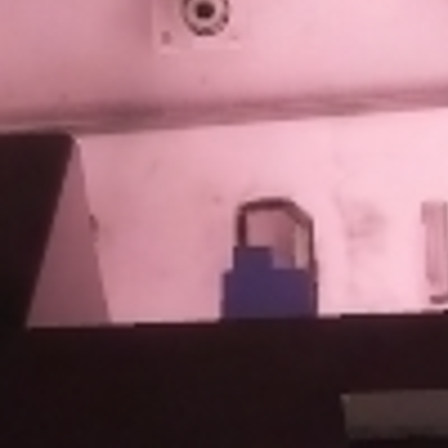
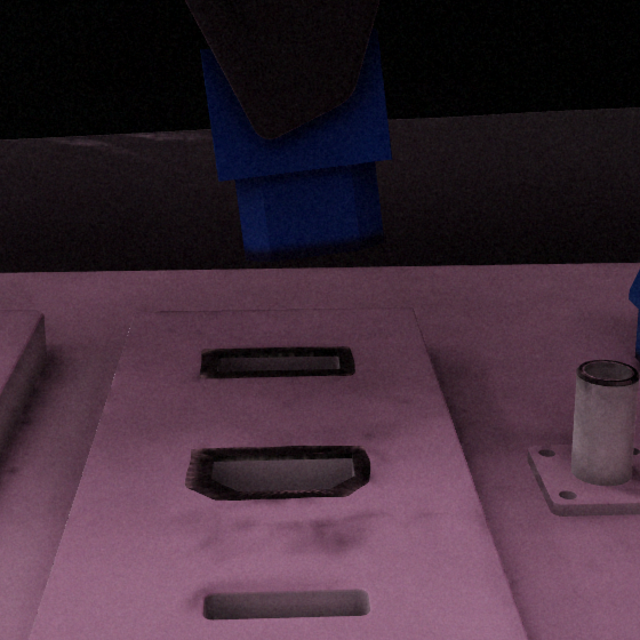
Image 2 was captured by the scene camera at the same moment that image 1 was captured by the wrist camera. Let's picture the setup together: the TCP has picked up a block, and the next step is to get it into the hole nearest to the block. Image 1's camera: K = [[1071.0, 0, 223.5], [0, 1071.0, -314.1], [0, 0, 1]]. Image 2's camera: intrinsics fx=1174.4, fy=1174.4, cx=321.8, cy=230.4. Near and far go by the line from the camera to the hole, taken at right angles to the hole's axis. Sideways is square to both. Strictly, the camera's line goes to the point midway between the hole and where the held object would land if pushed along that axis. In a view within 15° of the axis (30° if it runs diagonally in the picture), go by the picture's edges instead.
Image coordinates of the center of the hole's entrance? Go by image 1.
[277, 267]

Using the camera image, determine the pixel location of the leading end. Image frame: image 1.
[265, 305]

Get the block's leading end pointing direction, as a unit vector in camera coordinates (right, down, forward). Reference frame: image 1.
[0.00, 0.05, 1.00]

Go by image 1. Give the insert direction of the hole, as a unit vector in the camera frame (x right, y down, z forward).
[-0.11, 0.17, 0.98]

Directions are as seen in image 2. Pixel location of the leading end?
[314, 250]

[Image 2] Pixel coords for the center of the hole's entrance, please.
[283, 472]

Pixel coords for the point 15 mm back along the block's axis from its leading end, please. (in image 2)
[299, 131]

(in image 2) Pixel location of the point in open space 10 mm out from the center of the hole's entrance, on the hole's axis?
[282, 399]

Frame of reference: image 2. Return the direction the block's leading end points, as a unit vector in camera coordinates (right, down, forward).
[0.12, 0.98, 0.16]

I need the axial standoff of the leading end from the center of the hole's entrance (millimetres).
28 mm

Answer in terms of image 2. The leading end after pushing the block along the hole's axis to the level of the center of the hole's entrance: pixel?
[315, 449]

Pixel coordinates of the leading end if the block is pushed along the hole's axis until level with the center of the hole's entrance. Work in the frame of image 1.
[241, 243]

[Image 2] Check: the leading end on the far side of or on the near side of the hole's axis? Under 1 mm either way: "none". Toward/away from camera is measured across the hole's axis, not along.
far side

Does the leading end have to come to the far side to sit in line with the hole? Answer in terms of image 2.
no

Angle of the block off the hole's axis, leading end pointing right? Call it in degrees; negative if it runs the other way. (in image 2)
7

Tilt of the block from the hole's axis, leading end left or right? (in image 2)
right

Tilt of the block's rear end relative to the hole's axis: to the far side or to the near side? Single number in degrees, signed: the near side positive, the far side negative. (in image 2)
-7

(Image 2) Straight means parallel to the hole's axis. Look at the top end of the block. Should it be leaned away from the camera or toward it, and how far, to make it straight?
Toward the camera, 7 degrees

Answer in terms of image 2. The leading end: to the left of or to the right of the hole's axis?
right
